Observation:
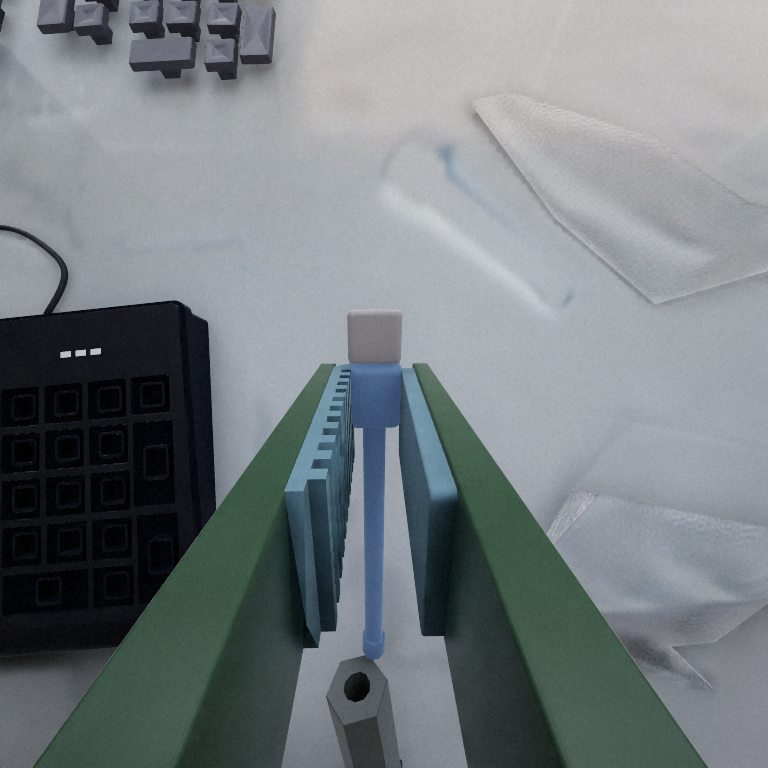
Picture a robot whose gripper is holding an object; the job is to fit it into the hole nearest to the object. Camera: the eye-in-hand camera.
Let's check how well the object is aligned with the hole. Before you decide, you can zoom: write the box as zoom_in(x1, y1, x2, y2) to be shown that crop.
zoom_in(300, 570, 440, 710)
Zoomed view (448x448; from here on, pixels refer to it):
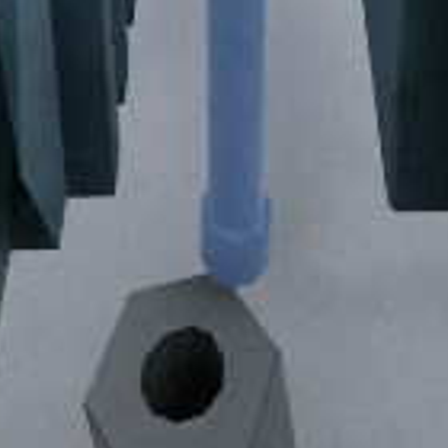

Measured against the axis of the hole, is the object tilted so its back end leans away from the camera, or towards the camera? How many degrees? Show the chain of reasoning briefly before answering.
If it were straight, the object would be seen about 31° from end-on
It's seen about 30° from end-on
Its back end leans 31 - 30 = 1° towards the camera, so its leading end points away from the camera
Final answer: towards, 1°

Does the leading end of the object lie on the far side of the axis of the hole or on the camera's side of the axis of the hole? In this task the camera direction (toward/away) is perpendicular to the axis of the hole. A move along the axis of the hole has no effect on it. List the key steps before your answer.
Leading end at (236, 255), hole at (182, 374)
Gap along the axis ≈ 0.9 mm
Pushed straight in, it lands at (237, 261)
Its miss has a component of 88.6 px away from the camera
Scale that way ≈ 11.13 px/mm
Offset = 88.6 / 11.13 = 8.0 mm
Final answer: far side

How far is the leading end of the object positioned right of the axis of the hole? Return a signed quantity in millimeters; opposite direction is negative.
7.4

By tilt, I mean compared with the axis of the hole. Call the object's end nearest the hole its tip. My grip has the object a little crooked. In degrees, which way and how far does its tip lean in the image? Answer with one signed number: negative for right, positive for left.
5°

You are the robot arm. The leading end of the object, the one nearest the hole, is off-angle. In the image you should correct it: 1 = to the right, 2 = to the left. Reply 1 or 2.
1

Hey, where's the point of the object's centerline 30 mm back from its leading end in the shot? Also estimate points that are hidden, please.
(232, 53)

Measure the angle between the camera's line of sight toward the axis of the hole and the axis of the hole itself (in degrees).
28°

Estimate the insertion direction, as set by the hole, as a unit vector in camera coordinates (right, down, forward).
[0.10, 0.93, 0.36]

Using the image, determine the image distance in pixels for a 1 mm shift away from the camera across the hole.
12.1

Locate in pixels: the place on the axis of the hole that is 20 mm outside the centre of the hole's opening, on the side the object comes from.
(154, 240)

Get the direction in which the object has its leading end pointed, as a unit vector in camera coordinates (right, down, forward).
[0.00, 0.93, 0.37]
